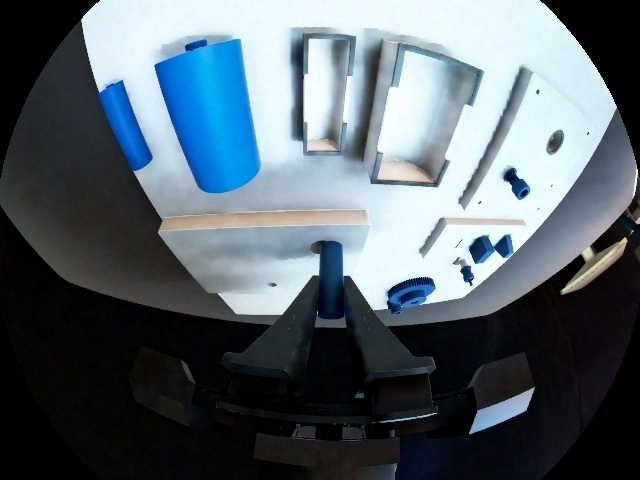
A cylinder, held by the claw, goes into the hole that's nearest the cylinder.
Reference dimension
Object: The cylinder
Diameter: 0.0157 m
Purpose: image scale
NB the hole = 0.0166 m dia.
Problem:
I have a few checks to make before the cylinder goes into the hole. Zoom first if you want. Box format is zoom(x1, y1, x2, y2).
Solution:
zoom(270, 190, 400, 320)
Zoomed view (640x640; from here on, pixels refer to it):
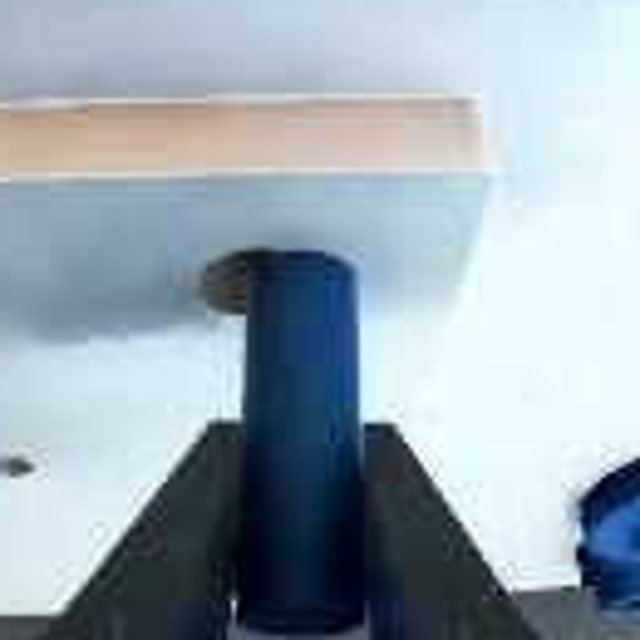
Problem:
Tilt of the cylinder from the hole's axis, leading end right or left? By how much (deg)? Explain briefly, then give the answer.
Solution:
Leading end at (301, 279)
30 mm back along its center line: (301, 478)
If it were straight, that would be at (321, 474)
The difference has a component of 20.3 px left
At about 7.92 px/mm, that's 20.3 / 7.92 = 2.6 mm
Its tail end leans asin(2.6 / 30) = 5° that way, so its leading end points right
Final answer: right, 5°
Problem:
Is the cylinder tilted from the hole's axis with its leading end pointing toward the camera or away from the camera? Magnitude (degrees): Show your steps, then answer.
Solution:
If it were straight, the cylinder would be seen about 56° from end-on
It's seen about 58° from end-on
Its tail end leans 58 - 56 = 2° away from the camera, so its leading end points toward the camera
Final answer: toward, 2°
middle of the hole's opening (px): (255, 284)
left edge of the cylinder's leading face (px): (245, 280)
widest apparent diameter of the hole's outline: 119 px
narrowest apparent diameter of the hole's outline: 67 px
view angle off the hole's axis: 56°
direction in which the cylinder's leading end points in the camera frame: [0.03, -0.83, 0.56]
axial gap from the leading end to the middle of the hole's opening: 1.1 mm
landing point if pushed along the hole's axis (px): (300, 273)
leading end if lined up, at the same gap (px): (256, 290)
